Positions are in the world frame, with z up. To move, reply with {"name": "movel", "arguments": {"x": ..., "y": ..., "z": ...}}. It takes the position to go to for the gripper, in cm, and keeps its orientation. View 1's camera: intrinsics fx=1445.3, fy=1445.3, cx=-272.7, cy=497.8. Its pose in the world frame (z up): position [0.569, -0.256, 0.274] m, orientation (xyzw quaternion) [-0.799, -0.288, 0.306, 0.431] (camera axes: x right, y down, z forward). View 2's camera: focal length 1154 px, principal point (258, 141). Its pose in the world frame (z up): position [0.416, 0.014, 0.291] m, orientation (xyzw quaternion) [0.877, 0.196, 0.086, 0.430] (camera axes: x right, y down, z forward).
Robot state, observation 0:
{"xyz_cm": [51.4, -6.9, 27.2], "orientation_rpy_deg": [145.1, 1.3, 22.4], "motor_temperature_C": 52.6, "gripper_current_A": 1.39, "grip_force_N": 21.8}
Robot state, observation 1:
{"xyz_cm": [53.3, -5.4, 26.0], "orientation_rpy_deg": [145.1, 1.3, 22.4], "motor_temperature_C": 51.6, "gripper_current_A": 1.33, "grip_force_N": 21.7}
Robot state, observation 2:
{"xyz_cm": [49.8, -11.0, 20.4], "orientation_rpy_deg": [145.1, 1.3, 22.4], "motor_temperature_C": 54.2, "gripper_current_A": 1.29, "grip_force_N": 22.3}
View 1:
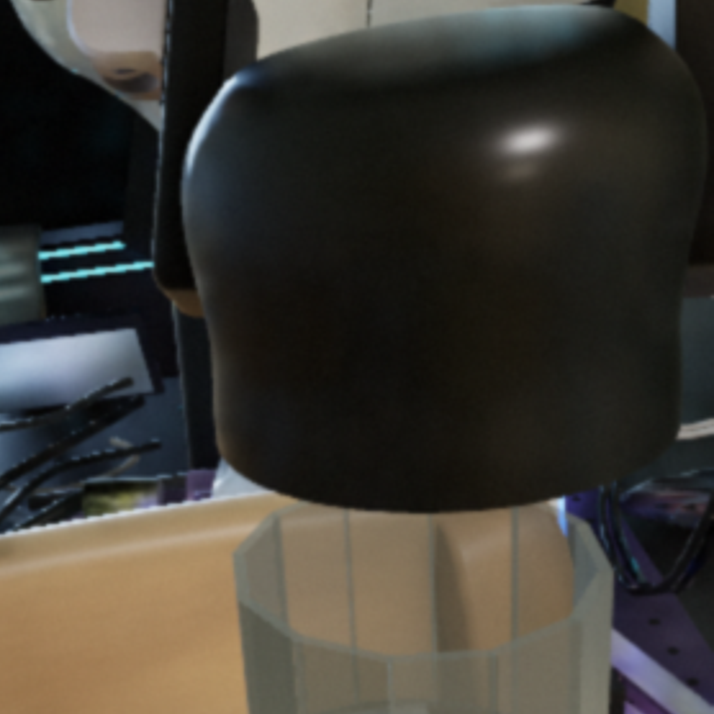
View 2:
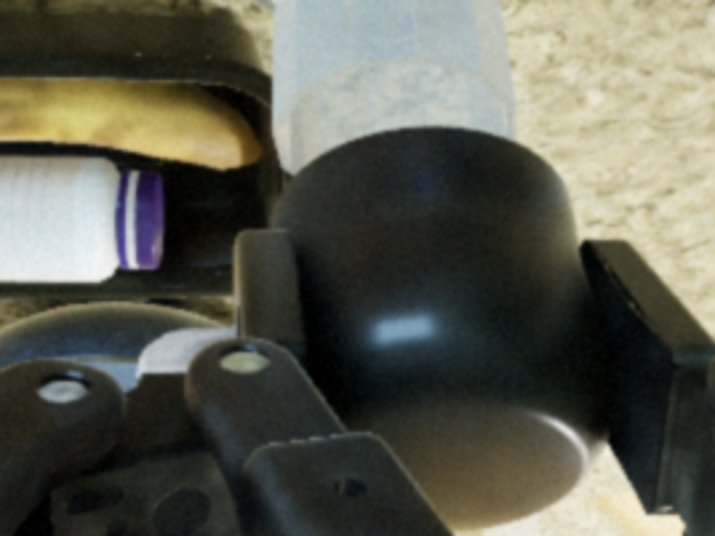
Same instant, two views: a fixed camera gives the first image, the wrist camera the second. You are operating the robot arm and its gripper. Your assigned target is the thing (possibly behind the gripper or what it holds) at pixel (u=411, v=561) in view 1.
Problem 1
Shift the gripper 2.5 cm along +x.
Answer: {"name": "movel", "arguments": {"x": 52.3, "y": -11.0, "z": 20.4}}
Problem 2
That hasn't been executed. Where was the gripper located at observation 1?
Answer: [53.3, -5.4, 26.0]
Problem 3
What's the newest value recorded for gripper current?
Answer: 1.29 A
